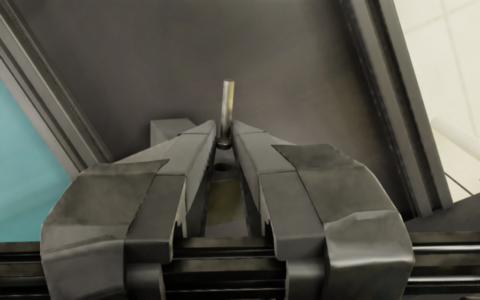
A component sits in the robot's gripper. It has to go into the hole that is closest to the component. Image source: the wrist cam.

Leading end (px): (223, 146)
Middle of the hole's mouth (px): (222, 167)
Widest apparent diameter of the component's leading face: 16 px
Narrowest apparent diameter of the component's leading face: 8 px
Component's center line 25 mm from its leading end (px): (227, 89)
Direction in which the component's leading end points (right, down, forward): [-0.08, 0.87, 0.48]
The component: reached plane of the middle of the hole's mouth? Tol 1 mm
No
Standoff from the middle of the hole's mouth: 10 mm
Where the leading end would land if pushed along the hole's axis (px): (221, 169)
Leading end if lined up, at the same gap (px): (224, 144)
